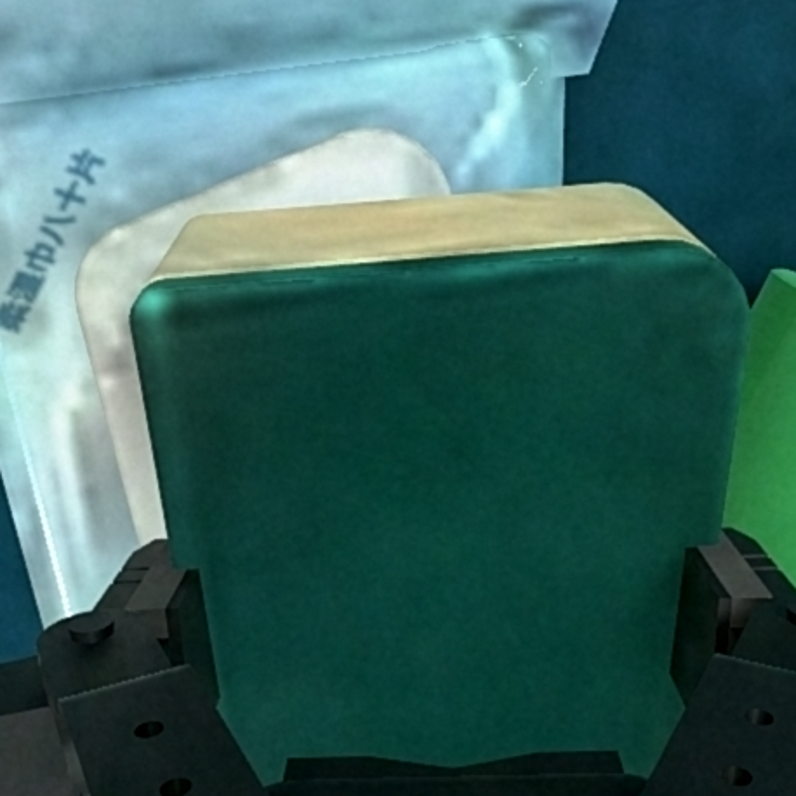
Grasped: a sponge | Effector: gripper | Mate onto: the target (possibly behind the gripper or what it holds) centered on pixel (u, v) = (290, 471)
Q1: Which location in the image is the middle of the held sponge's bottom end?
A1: (434, 501)
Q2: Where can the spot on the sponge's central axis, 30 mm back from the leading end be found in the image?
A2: (446, 604)
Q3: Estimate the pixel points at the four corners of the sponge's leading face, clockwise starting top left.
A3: (169, 198), (675, 181), (623, 717), (253, 741)
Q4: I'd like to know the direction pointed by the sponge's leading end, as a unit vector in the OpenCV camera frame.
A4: [-0.07, -0.48, 0.87]
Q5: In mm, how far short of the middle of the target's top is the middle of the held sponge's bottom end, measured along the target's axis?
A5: 18.5 mm
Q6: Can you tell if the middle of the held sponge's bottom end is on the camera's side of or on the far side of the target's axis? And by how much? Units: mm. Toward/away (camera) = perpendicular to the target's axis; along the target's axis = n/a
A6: camera's side, 3.6 mm
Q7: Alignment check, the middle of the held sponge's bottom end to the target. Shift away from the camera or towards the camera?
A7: away
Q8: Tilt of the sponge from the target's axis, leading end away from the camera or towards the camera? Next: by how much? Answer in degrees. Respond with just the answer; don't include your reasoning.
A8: towards, 4°
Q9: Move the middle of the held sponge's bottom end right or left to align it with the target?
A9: left
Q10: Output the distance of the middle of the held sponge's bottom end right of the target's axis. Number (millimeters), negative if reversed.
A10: 26.2
